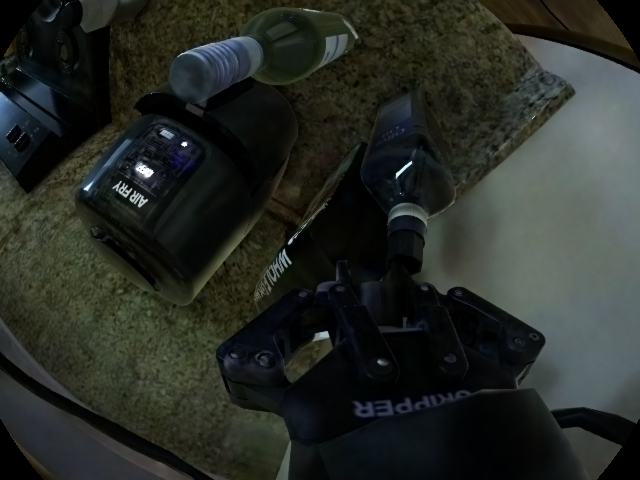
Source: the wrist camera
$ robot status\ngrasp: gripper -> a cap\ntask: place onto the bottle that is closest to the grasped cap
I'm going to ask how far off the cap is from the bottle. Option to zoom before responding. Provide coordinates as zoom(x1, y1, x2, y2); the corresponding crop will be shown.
zoom(290, 210, 450, 370)
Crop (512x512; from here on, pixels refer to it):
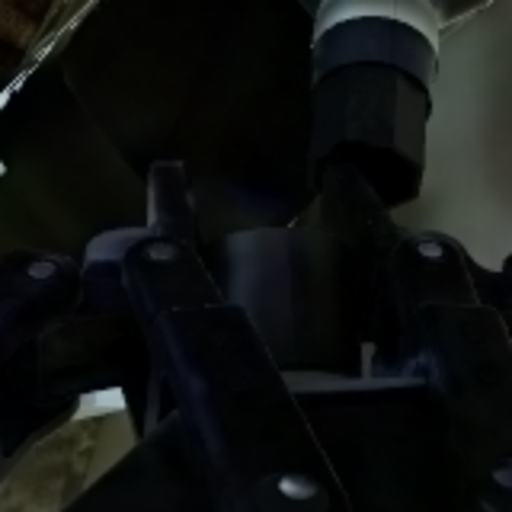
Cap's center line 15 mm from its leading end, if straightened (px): (254, 333)
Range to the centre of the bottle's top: 17.6 cm
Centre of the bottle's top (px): (364, 178)
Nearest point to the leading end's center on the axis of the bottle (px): (352, 289)
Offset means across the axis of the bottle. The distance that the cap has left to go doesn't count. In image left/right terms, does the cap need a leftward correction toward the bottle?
No
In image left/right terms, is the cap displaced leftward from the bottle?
Yes
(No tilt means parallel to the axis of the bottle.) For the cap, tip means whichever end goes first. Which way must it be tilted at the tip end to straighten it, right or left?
right
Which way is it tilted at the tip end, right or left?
left
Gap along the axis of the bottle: 27 mm
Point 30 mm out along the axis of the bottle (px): (351, 301)
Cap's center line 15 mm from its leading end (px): (272, 337)
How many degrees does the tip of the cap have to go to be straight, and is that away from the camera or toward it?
7°, away from the camera
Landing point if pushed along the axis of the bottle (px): (288, 153)
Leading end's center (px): (268, 263)
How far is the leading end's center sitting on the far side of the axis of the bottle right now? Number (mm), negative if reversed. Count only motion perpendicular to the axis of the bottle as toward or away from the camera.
-5
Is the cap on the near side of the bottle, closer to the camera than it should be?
Yes
